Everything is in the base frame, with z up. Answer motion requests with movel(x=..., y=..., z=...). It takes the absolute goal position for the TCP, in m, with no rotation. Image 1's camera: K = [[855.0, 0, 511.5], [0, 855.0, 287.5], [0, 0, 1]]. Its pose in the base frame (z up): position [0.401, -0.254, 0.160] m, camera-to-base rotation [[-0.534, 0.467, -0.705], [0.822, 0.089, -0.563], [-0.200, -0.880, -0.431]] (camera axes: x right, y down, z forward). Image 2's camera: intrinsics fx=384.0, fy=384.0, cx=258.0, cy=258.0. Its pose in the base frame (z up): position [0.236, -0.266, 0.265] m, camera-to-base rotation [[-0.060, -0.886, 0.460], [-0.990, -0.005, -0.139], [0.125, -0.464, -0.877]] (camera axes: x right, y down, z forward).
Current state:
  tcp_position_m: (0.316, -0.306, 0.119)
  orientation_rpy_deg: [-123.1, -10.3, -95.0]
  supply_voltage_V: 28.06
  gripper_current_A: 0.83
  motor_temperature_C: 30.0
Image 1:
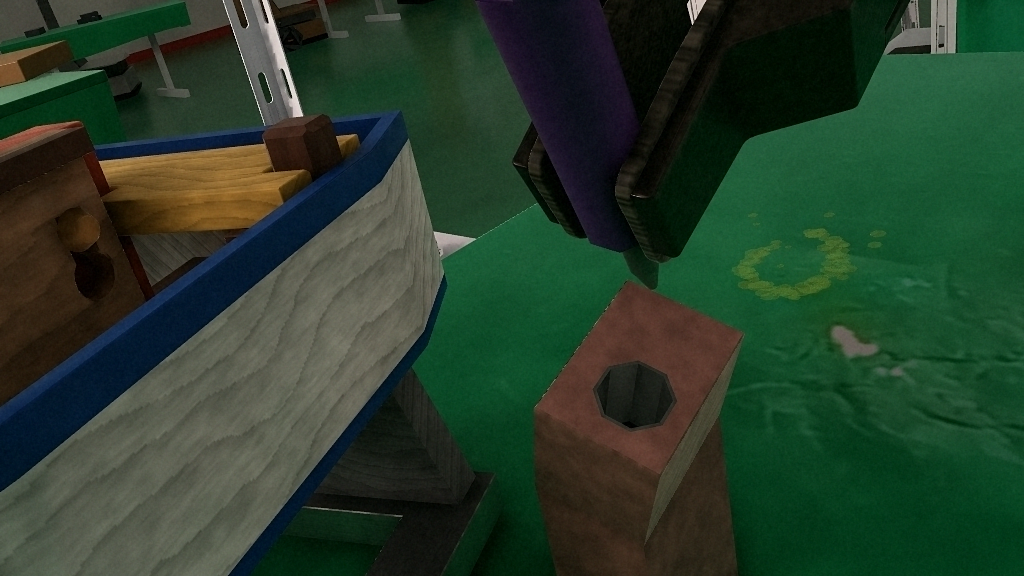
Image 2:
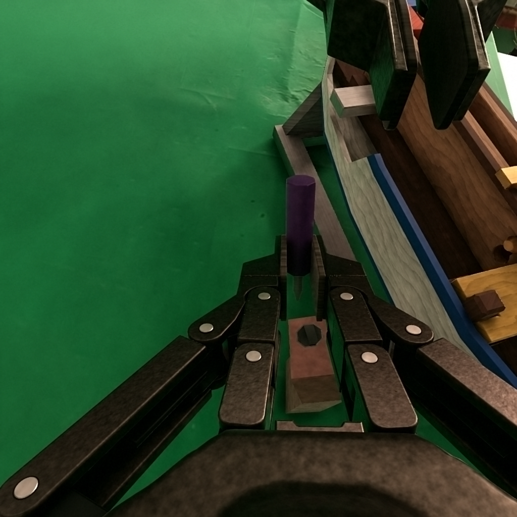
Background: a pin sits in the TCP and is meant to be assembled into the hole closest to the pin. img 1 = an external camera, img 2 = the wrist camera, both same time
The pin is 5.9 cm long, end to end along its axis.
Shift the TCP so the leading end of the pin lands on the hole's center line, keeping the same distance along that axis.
movel(x=0.316, y=-0.306, z=0.119)
